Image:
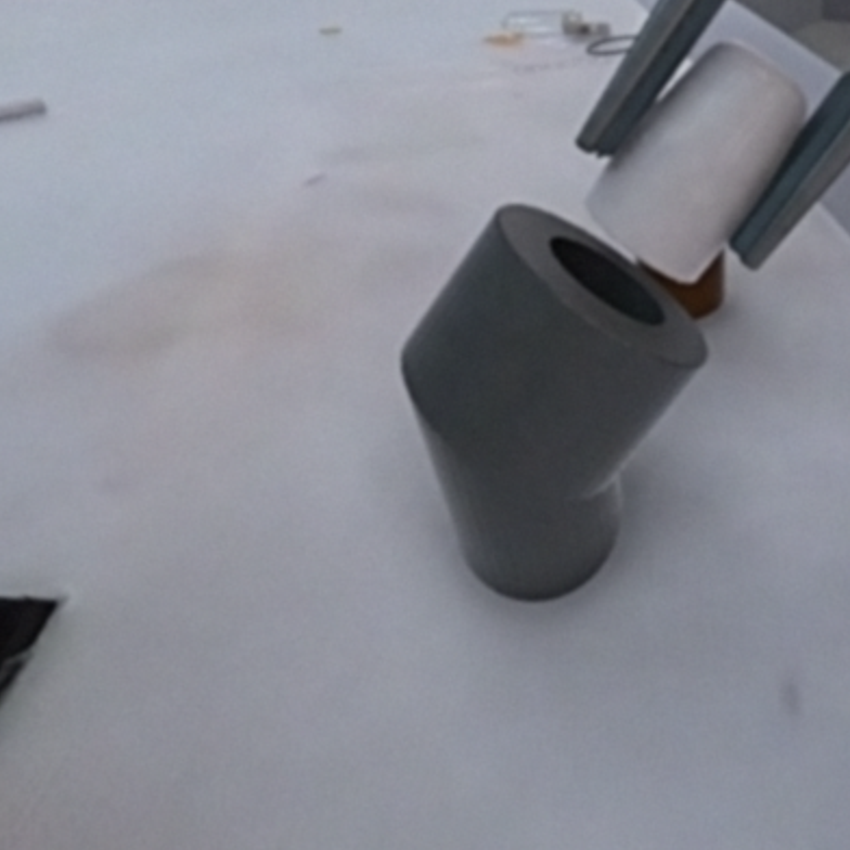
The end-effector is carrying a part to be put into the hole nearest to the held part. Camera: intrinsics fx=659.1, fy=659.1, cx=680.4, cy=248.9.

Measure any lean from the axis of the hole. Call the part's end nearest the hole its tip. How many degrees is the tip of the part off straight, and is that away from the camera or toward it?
2°, away from the camera
